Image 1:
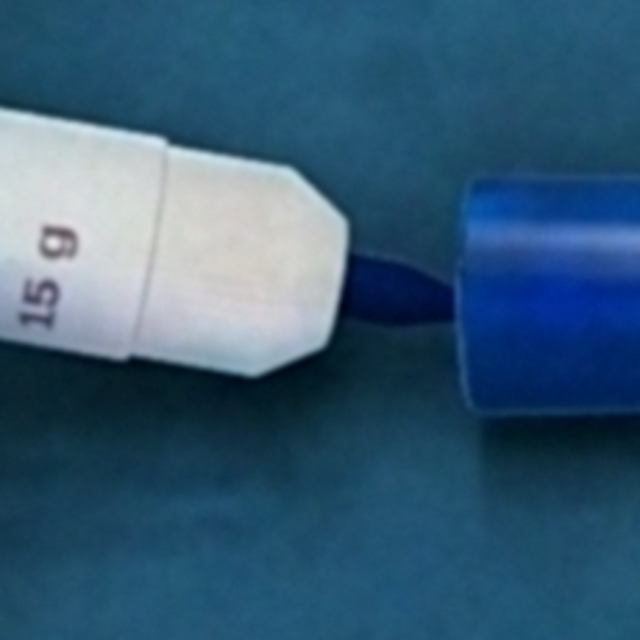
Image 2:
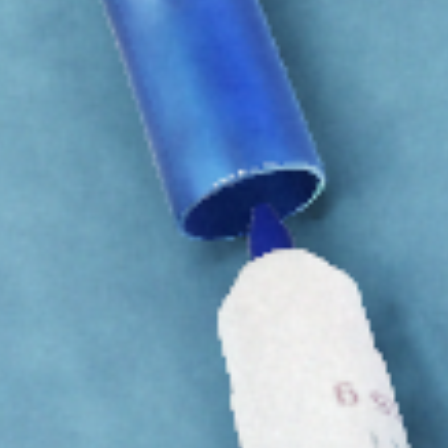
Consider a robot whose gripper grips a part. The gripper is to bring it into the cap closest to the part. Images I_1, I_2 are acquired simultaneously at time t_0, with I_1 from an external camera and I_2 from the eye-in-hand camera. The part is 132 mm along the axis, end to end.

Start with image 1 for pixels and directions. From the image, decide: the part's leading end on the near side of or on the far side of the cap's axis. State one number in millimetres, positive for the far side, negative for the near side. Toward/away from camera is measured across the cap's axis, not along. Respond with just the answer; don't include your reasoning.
-0.3
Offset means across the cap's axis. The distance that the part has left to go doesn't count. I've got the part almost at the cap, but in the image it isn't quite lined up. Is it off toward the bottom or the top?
bottom
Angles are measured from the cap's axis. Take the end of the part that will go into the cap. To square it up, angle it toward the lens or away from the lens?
Toward the lens
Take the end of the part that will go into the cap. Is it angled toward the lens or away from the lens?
Away from the lens
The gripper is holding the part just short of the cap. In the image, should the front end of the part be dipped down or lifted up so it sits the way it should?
up
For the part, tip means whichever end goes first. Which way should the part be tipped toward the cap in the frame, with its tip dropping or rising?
rising
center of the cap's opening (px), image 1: (474, 294)
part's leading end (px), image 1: (459, 305)
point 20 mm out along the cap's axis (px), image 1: (162, 296)
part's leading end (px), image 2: (261, 210)
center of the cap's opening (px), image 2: (251, 205)
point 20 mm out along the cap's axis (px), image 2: (320, 399)
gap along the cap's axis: 0.9 mm
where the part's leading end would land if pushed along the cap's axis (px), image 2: (259, 202)
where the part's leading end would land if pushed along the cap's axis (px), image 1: (473, 305)
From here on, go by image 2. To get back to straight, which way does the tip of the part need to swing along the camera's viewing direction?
Toward the camera
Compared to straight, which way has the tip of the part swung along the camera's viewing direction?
Away from the camera
